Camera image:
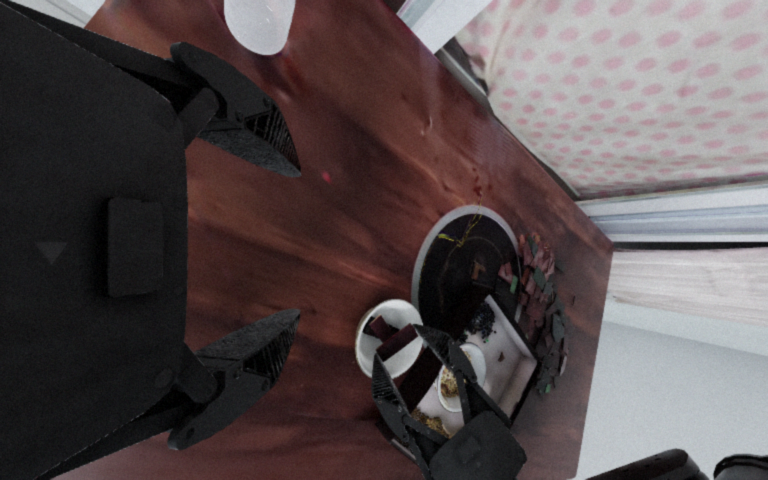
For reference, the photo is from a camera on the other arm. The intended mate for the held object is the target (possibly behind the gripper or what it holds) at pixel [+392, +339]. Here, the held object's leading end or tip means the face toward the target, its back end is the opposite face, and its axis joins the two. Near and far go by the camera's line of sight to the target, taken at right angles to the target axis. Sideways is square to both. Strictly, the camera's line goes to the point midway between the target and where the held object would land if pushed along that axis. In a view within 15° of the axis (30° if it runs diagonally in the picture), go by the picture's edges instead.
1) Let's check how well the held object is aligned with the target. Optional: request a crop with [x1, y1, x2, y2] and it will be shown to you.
[320, 270, 460, 410]
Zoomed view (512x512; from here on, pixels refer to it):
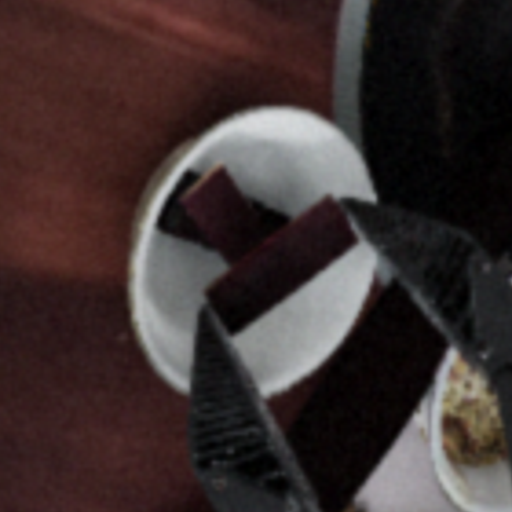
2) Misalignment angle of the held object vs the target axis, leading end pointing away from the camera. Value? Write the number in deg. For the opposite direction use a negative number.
+5.9
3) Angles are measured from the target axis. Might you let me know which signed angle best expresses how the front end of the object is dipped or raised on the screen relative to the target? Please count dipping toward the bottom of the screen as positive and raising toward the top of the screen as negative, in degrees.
-14.4°
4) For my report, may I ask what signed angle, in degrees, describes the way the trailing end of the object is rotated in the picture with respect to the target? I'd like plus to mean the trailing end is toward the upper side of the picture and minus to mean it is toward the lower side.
-14.4°
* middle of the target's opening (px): (263, 254)
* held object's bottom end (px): (281, 263)
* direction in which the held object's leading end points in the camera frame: [-0.29, -0.14, 0.95]
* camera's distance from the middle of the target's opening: 37.9 cm
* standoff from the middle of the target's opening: 11 mm
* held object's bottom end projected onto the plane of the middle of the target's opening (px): (265, 254)
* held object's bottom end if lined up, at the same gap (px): (279, 263)
